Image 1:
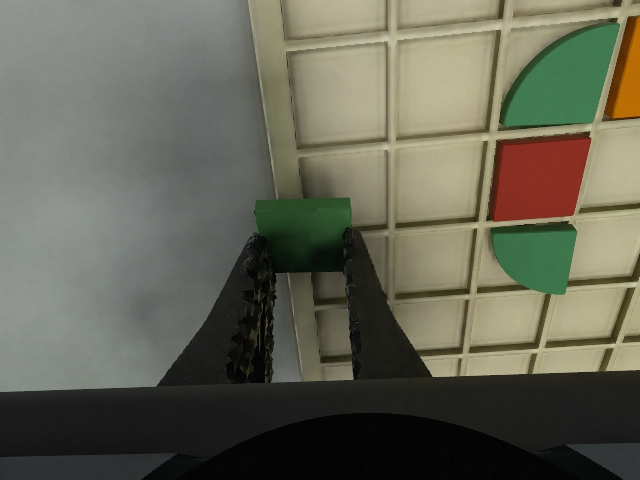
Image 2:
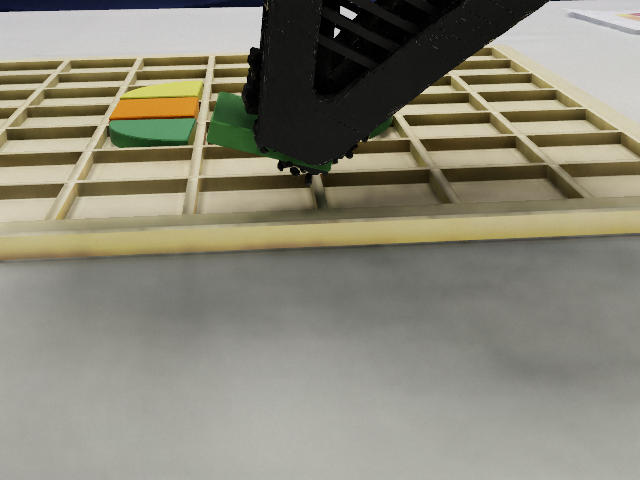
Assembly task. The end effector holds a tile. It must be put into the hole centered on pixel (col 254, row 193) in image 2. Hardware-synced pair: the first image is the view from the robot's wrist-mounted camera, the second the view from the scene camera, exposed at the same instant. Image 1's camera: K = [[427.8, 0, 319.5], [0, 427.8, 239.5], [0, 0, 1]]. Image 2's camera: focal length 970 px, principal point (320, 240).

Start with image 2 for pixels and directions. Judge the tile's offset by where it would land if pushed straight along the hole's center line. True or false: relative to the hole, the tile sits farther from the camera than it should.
False

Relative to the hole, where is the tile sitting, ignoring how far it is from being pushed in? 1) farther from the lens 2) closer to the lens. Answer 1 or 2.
2

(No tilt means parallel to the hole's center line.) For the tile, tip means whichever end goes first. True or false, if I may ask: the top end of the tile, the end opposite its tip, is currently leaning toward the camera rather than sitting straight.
True

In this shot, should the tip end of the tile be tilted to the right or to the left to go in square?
It should be tilted to the right.

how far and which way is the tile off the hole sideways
3.8 mm right
